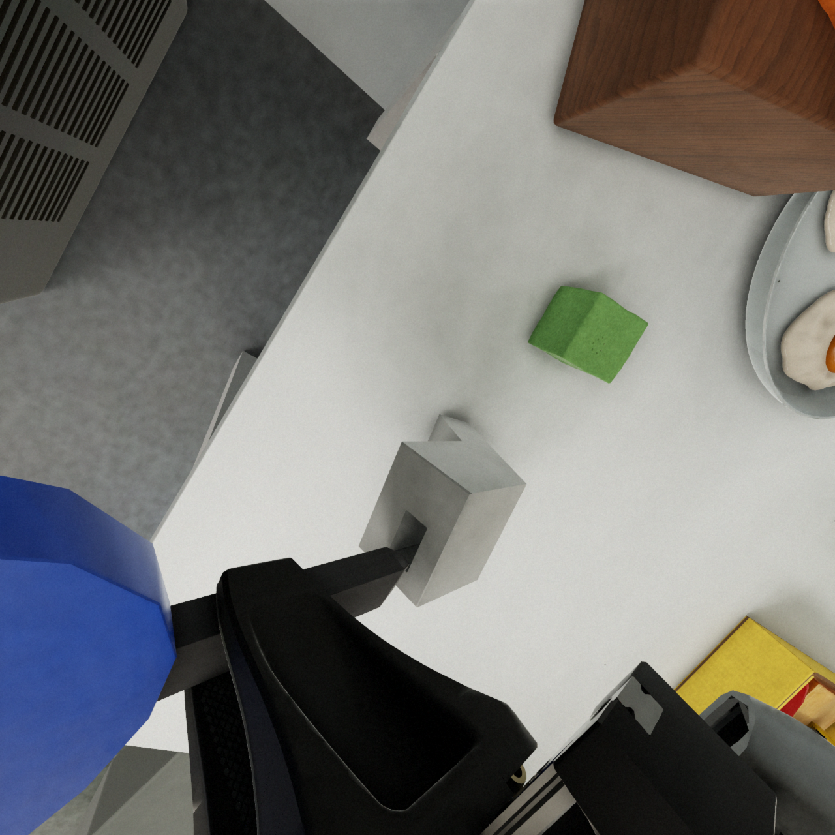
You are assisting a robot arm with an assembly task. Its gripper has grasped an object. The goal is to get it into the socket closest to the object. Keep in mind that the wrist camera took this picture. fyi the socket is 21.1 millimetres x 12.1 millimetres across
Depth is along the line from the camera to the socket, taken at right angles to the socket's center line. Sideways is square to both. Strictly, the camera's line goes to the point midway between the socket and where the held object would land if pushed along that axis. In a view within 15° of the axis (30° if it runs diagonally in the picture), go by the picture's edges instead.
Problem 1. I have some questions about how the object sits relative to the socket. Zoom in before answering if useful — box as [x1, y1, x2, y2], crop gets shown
[280, 460, 510, 690]
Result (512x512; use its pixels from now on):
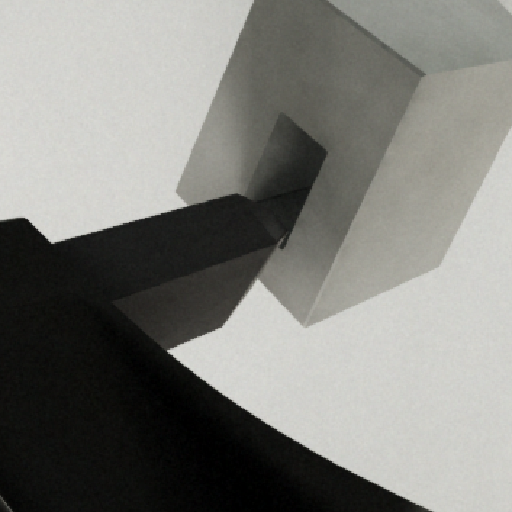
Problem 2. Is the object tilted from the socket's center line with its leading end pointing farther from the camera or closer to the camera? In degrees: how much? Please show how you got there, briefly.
If it were straight, the object would be seen about 45° from end-on
It's seen about 44° from end-on
Its rear end leans 45 - 44 = 1° closer to the camera, so its leading end points farther from the camera
Answer: farther, 1°
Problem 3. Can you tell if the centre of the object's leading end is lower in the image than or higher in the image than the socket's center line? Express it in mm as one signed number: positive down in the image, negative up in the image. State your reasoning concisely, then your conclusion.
Leading end at (261,248), socket at (281,180)
Gap along the axis ≈ 5.9 mm
Pushed straight in, it lands at (283,241)
Its miss has a component of 58.4 px down in the image
Scale that way ≈ 5.95 px/mm
Offset = 58.4 / 5.95 = 9.8 mm
Answer: 9.8
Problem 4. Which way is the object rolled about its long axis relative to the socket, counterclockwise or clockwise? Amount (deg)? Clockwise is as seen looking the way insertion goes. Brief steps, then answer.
Across its leading end, its midline runs from (250,235) to (272,262)
Matched to the socket, that would run from (249,237) to (273,260)
So it's rolled about 8° clockwise
Answer: clockwise, 8°
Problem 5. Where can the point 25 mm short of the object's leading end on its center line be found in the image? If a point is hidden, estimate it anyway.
(150,287)
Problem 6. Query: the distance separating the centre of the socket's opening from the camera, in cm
17.8 cm
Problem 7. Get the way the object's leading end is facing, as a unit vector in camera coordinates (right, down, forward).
[0.63, 0.04, 0.78]
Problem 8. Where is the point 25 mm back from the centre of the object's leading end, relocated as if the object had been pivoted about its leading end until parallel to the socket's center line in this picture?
(149,287)
